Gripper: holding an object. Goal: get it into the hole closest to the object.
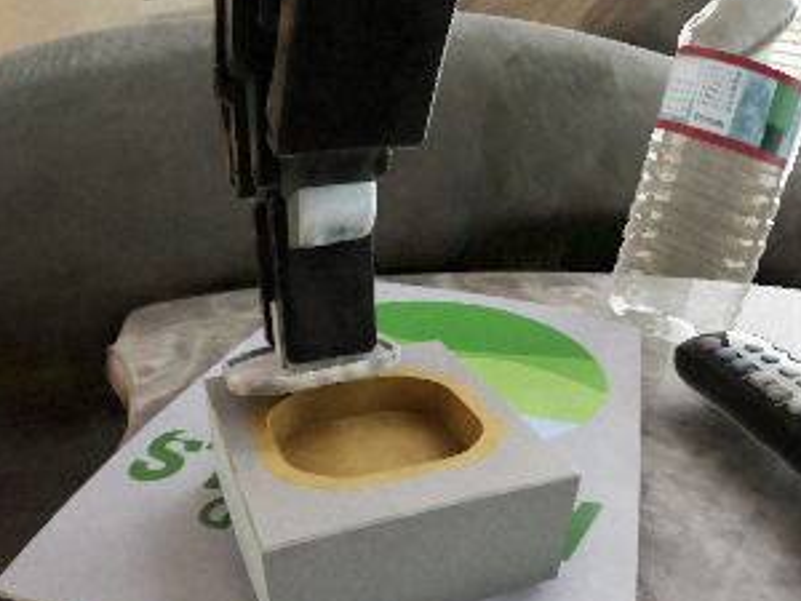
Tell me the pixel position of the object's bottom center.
(310, 367)
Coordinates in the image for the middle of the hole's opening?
(373, 419)
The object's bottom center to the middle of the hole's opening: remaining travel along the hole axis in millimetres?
6.4 mm
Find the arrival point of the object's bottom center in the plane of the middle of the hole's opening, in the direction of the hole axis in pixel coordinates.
(310, 391)
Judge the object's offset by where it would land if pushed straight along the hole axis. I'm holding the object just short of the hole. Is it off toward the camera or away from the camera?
It's off away from the camera.
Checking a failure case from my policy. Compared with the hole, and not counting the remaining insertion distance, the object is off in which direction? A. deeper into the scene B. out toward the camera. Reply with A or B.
A
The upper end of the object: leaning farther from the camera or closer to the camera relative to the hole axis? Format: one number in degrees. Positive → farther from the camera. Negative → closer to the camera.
10
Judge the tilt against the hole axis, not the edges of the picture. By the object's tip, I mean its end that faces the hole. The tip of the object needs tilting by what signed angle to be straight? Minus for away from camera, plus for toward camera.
-10°
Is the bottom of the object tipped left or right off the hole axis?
Right
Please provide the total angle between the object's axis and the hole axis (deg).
11
